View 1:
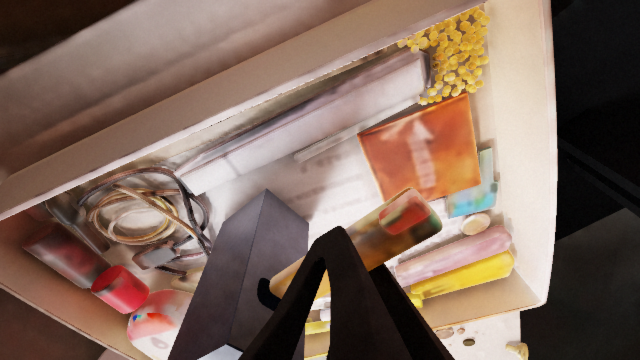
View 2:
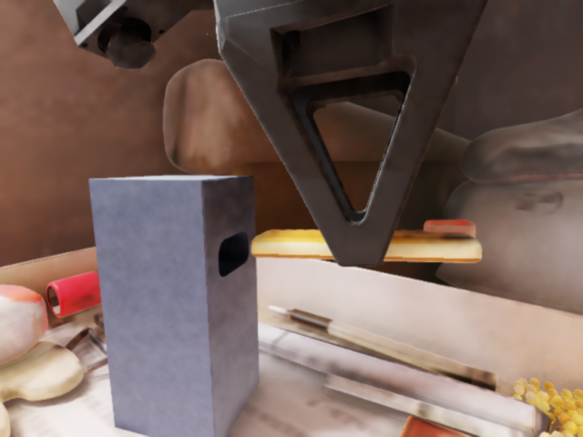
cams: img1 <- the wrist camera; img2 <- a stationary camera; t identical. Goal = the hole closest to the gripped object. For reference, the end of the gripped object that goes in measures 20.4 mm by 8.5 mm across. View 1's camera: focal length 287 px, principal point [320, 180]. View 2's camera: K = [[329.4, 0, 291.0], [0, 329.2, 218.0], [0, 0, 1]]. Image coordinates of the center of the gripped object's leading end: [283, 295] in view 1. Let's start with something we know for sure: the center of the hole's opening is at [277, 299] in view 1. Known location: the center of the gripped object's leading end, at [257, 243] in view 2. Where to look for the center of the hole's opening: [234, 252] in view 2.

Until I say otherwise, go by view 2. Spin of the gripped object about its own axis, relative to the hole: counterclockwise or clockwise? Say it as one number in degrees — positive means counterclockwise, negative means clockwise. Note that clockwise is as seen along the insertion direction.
-2
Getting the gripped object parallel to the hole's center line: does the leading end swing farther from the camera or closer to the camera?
farther
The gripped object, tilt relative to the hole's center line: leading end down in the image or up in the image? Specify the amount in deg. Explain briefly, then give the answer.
Leading end at [257, 243]
50 mm back along its center line: [391, 243]
If it were straight, that would be at [391, 251]
The difference has a component of 8.1 px up in the image
At about 2.85 px/mm, that's 8.1 / 2.85 = 2.8 mm
Its tail end leans asin(2.8 / 50) = 3° that way, so its leading end points down in the image
Answer: down, 3°
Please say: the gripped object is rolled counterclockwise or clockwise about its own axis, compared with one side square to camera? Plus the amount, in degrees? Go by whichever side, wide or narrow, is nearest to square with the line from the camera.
counterclockwise, 11°
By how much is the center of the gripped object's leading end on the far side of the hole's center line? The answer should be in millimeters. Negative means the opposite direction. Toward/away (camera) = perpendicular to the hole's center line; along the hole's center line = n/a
2.4
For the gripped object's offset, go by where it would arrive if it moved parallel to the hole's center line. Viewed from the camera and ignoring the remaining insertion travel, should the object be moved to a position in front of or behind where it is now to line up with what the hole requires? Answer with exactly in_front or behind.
in_front
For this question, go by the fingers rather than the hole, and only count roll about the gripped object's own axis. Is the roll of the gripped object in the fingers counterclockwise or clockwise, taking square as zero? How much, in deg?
clockwise, 2°
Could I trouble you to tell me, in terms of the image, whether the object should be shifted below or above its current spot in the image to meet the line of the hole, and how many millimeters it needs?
Below, 4.2 mm
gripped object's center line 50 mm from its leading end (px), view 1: [368, 244]
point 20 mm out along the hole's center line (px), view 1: [307, 281]
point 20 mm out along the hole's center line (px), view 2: [283, 256]
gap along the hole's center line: 8.2 mm
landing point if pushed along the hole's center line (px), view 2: [238, 241]
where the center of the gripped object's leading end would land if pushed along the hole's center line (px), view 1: [271, 302]
